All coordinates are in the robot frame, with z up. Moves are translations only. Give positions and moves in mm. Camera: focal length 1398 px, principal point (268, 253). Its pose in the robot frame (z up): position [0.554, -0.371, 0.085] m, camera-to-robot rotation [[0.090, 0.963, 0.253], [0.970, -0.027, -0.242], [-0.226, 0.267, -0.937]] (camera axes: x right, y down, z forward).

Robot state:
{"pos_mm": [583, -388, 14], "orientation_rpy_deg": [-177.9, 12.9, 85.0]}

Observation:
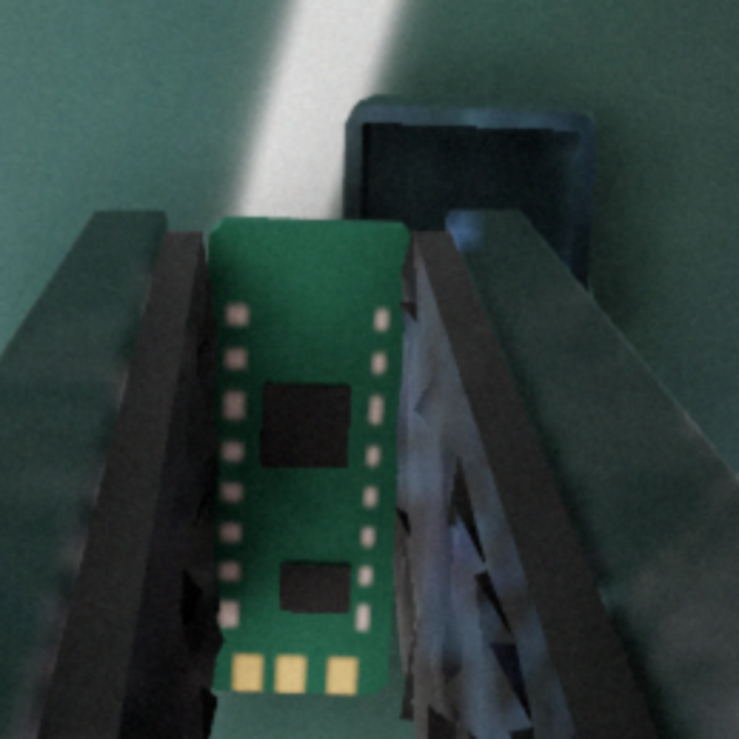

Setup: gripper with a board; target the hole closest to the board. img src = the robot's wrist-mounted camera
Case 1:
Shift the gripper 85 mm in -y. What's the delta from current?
[0, -85, 0]
